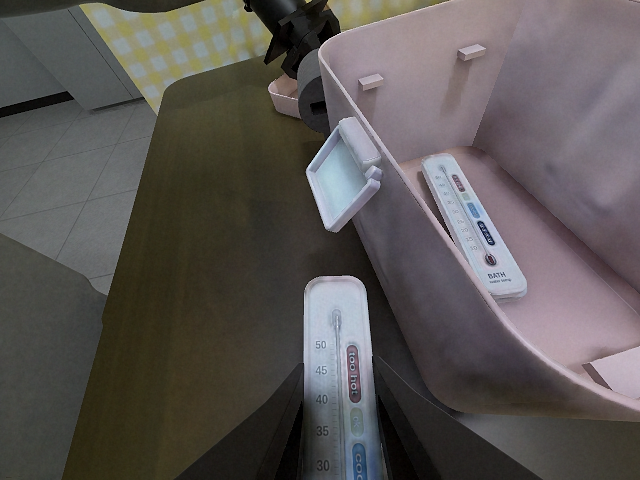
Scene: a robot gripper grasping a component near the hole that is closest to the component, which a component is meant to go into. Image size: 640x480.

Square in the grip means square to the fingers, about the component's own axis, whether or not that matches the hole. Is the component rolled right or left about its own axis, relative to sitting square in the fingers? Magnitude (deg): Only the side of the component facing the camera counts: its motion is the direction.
1° right

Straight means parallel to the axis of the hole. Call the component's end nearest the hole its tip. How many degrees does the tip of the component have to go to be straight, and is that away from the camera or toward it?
10°, away from the camera

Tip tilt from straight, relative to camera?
10° toward the camera.

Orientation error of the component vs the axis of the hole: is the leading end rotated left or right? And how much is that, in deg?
4° right

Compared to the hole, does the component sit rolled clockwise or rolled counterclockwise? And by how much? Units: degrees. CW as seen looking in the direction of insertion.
6° clockwise

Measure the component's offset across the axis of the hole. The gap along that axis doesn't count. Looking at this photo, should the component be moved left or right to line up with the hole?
It should be moved right.

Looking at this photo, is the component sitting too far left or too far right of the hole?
It's sitting too far left.
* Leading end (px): [334, 278]
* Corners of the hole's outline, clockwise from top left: [309, 103], [345, 96], [346, 108], [312, 116]
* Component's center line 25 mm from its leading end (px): [336, 330]
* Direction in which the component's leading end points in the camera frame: [-0.02, -0.91, 0.42]
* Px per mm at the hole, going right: 1.2
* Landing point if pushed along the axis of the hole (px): [314, 108]
